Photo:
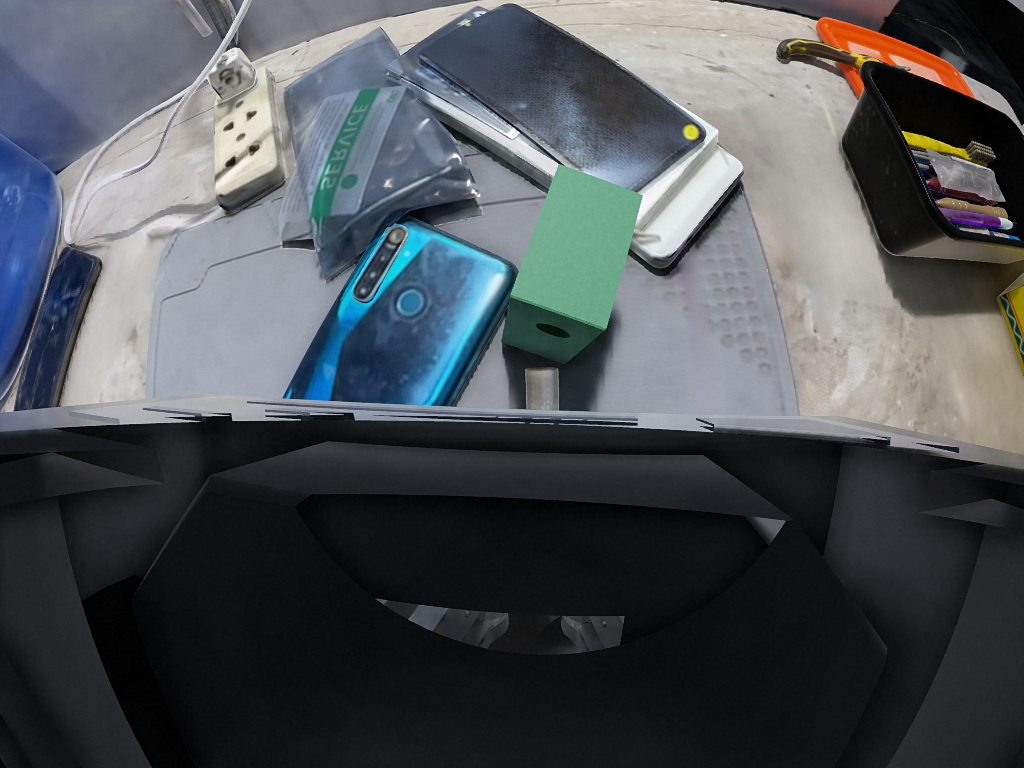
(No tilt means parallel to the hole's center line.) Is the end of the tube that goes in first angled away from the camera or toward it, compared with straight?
toward
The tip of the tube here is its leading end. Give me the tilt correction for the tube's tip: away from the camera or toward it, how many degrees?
Away from the camera, 3°
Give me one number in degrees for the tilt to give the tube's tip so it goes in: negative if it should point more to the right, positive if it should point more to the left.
-20°
